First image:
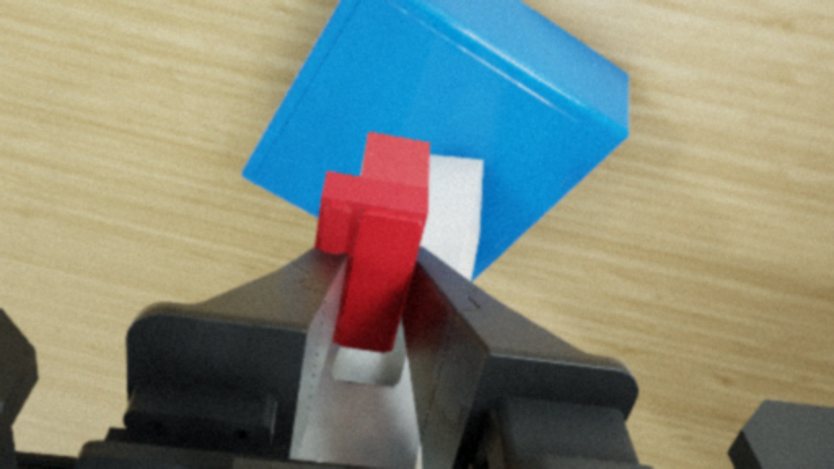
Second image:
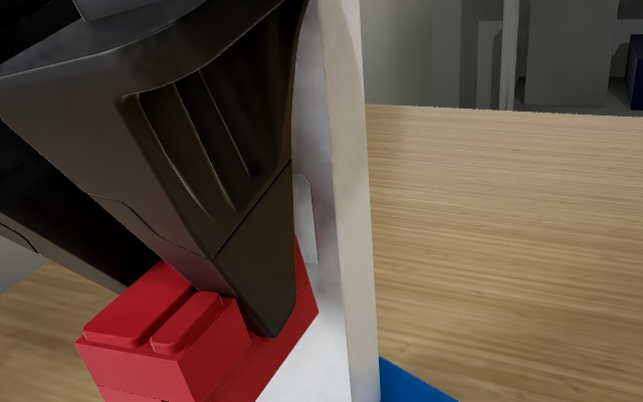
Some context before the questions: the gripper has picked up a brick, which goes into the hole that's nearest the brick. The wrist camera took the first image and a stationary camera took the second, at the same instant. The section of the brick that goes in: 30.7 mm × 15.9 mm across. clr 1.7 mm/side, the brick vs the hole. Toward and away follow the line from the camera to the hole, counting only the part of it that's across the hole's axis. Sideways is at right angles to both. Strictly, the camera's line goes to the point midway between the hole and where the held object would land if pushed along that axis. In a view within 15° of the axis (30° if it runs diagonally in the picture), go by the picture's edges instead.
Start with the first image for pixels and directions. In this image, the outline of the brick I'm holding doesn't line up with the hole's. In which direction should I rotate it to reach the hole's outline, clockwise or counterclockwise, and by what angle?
Clockwise, 9.2°.
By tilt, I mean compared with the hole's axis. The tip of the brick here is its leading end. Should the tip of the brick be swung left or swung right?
It should be swung right.
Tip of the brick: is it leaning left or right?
Left.
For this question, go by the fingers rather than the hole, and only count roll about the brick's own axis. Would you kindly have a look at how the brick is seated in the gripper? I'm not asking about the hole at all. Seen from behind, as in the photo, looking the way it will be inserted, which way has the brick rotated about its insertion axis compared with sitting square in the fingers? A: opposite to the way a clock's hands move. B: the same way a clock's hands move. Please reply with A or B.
B
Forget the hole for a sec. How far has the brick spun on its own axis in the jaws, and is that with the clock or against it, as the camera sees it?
2.1 degrees with the clock
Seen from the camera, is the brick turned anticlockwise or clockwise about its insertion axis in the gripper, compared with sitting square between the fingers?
Clockwise
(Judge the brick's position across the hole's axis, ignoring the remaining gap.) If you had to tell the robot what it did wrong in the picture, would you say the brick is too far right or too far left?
I'd say it's too far left.
